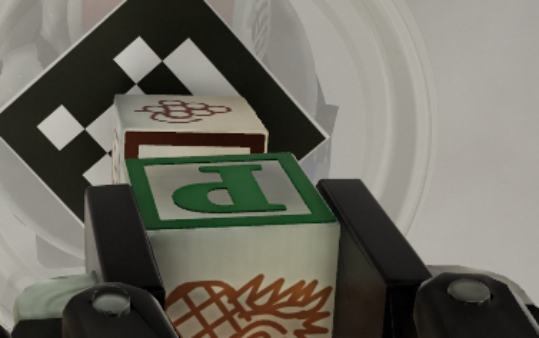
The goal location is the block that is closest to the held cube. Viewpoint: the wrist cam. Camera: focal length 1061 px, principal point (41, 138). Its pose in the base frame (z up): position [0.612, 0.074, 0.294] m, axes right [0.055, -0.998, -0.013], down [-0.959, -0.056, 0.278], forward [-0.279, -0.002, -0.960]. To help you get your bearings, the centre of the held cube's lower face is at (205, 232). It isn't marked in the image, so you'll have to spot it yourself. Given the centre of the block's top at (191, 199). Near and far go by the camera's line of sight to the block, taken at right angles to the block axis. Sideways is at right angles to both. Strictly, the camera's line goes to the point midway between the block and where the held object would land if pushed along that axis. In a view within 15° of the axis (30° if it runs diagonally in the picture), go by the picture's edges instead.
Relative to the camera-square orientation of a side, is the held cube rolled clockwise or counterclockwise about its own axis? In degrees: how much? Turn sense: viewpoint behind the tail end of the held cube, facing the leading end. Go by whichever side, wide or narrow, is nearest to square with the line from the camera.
20° clockwise
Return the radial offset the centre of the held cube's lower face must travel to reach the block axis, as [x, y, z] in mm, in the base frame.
[-4.7, -1.8, 0.0]
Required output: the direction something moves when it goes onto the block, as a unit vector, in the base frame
[0.00, 0.00, -1.00]
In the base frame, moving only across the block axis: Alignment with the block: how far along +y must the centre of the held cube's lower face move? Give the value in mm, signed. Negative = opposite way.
-1.8
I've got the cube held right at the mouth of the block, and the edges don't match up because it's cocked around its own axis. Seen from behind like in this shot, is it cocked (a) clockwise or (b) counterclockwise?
b
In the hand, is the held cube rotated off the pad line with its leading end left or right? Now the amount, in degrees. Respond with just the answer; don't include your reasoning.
0°
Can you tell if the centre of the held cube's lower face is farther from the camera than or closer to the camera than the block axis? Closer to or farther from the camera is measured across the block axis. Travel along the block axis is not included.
Closer
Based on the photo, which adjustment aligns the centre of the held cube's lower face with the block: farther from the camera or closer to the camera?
Farther
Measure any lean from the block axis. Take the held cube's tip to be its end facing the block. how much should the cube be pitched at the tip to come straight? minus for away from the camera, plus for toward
-4°
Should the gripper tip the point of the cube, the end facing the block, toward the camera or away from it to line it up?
Away from it
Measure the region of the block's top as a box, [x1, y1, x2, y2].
[115, 127, 270, 268]
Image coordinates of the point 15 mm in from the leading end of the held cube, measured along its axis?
(221, 272)
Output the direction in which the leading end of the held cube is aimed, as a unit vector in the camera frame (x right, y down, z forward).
[-0.02, -0.34, 0.94]
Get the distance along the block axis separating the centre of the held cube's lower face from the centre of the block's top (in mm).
31.2
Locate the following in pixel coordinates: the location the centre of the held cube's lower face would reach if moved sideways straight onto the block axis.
(213, 258)
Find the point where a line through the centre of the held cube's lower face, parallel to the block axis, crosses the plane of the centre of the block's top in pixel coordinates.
(184, 177)
